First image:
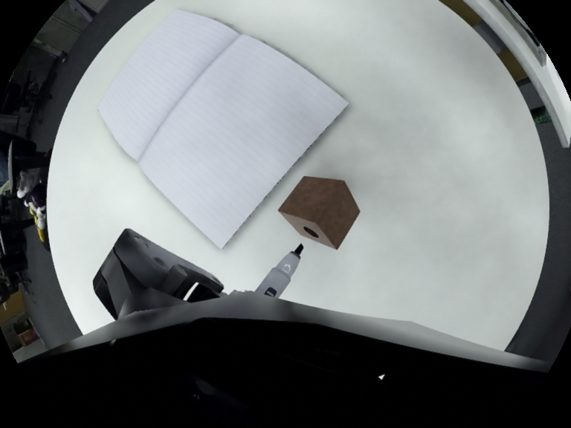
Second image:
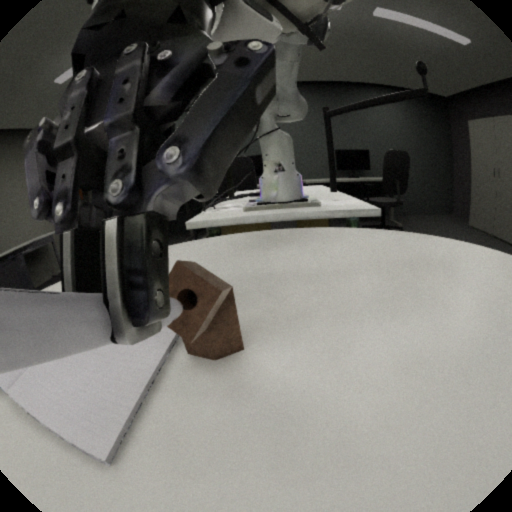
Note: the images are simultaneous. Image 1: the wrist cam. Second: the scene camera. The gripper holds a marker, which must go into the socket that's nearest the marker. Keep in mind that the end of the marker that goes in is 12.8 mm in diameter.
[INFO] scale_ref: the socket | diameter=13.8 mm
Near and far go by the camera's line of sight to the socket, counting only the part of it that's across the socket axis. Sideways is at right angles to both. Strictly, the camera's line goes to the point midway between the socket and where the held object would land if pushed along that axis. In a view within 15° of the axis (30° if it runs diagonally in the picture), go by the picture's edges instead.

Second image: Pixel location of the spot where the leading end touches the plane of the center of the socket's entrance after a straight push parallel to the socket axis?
[188, 304]
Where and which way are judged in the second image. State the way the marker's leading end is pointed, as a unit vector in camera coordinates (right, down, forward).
[0.09, 0.14, 0.99]
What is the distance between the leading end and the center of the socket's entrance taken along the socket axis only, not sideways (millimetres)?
11.1 mm
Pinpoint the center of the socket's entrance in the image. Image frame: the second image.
[187, 299]
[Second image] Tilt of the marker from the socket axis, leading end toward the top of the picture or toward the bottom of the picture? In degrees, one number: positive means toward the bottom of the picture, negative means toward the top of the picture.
5.1
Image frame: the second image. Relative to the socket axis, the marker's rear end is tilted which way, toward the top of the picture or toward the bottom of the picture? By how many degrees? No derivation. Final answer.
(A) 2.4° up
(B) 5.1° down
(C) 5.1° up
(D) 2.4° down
C
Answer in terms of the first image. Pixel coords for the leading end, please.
[302, 245]
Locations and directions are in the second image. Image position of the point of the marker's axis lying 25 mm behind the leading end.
[162, 310]
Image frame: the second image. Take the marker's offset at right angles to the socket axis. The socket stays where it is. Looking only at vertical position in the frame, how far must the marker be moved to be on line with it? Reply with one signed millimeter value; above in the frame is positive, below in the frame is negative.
+3.0 mm
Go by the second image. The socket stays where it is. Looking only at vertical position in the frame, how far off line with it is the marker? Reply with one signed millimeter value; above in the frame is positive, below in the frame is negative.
-3.0 mm
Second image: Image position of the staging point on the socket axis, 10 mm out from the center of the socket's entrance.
[181, 301]
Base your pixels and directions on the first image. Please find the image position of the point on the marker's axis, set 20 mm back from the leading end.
[287, 266]
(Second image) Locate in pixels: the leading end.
[182, 306]
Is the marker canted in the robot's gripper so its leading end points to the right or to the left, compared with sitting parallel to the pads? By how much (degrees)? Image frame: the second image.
left, 0.4°
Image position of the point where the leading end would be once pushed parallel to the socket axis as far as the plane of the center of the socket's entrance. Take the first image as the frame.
[310, 233]
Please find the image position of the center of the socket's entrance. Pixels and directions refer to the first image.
[310, 232]
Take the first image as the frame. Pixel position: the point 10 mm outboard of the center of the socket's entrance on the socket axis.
[303, 243]
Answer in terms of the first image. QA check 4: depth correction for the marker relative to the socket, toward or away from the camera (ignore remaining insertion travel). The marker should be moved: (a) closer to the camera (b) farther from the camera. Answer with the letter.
a
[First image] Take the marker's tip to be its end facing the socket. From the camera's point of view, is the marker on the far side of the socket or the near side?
The far side
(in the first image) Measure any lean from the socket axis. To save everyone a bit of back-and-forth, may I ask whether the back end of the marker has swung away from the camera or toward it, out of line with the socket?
Toward
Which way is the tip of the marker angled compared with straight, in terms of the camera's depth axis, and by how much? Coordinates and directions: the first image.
Away from the camera, 5.1°
